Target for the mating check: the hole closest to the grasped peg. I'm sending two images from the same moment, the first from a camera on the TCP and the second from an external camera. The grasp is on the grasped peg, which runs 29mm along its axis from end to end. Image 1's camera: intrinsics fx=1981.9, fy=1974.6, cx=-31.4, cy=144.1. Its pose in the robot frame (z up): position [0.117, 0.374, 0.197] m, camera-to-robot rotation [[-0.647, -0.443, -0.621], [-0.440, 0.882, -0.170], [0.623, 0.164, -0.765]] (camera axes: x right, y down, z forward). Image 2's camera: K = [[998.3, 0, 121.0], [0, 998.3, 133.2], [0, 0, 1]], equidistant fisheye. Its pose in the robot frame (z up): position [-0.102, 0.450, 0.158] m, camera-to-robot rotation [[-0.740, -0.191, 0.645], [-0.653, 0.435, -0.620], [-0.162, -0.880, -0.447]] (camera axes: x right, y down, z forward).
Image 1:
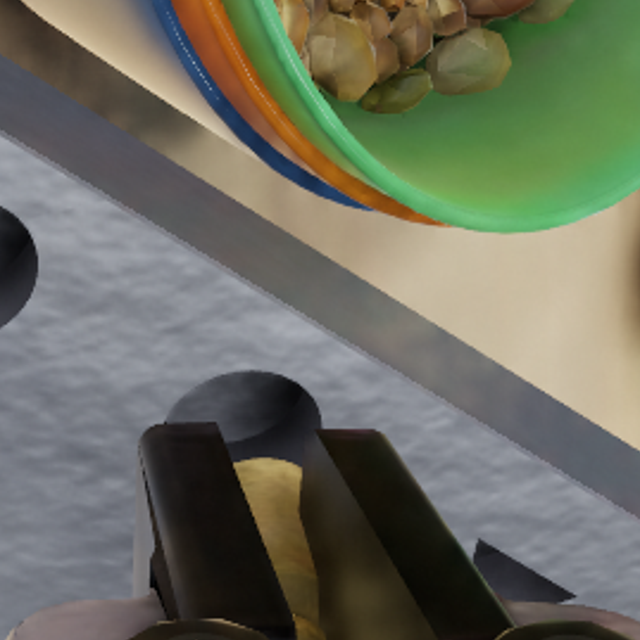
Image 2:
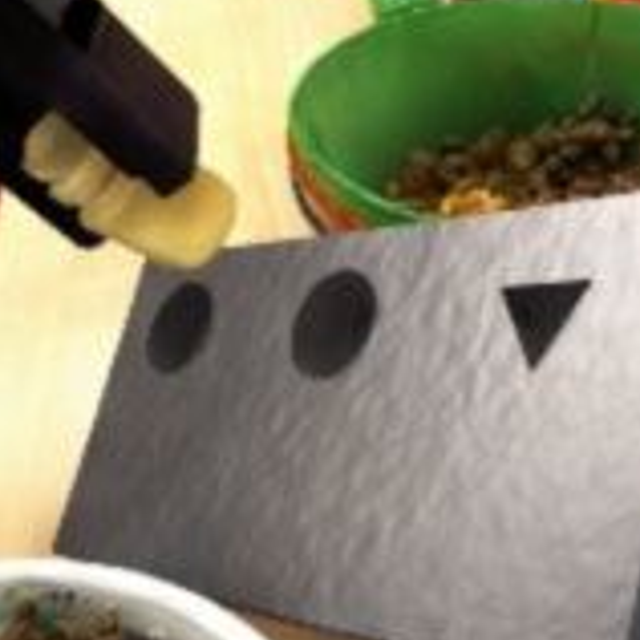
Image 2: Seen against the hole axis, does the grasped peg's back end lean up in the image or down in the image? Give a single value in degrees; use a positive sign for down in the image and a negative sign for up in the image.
3
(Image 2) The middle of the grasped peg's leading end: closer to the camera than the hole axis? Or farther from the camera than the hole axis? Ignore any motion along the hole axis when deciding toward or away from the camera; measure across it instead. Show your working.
Image 2: leading end at [209, 227], hole at [332, 323]
Image 1: leading end at [253, 511], hole at [240, 439]
Let g be the gap along the axis, d the offset away from image 2's camera, and s the offset downward in image 2
s ≈ -3.0 mm
In image 2 it looks 21.5 mm out along the axis: 0.72 g + 0.69 d + 0.01 s = 21.5
In image 1 it looks 6.6 mm out along the axis: 0.61 g - 0.75 d + 0.28 s = 6.6
Solving: g = 22.1 mm, d = 8.1 mm
Answer: Farther
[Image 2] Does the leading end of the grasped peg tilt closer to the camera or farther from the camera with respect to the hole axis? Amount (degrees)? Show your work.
If it were straight, the grasped peg would be seen about 55° from end-on
It's seen about 57° from end-on
Its back end leans 57 - 55 = 2° farther from the camera, so its leading end points closer to the camera
Answer: Closer, 2°
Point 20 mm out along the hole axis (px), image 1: [263, 569]
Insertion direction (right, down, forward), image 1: [0.01, -0.47, 0.88]
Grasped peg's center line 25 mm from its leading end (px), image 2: [62, 150]
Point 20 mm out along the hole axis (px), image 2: [238, 270]
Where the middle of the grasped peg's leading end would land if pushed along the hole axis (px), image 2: [311, 288]
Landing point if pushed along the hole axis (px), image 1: [228, 370]
